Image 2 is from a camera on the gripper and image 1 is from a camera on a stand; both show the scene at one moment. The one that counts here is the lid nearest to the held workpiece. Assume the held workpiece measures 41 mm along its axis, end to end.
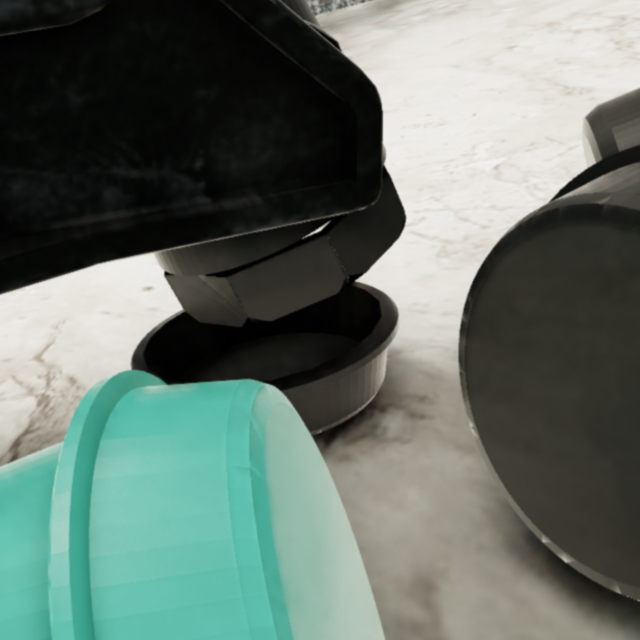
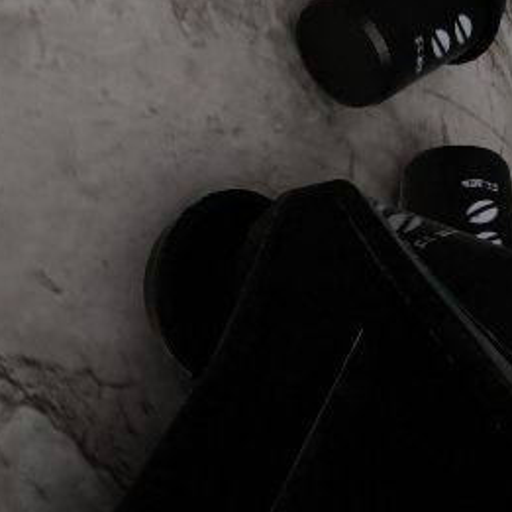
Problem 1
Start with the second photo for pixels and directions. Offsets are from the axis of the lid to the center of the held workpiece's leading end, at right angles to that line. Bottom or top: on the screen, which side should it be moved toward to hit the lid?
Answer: bottom
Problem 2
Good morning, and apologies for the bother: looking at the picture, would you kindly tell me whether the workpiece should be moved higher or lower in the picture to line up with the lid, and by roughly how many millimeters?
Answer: Lower, by 4.3 mm
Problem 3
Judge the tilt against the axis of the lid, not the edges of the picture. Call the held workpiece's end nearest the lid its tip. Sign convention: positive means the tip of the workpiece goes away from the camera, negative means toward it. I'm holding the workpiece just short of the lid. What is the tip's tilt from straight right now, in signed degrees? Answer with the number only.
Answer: 4
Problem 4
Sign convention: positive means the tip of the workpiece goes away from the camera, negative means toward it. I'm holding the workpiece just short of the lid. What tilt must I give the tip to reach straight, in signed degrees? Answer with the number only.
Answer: -4
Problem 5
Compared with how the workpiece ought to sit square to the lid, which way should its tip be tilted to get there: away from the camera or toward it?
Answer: Toward it
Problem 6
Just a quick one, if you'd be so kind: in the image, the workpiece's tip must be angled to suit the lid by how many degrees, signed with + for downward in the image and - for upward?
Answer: +14°
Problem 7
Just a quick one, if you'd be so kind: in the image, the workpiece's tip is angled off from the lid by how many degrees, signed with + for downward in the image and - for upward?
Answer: -14°
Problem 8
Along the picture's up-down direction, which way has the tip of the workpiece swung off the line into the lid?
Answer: Upward
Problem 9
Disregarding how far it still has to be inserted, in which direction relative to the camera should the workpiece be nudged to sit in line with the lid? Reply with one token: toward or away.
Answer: toward
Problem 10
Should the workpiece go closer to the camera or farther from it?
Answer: Closer
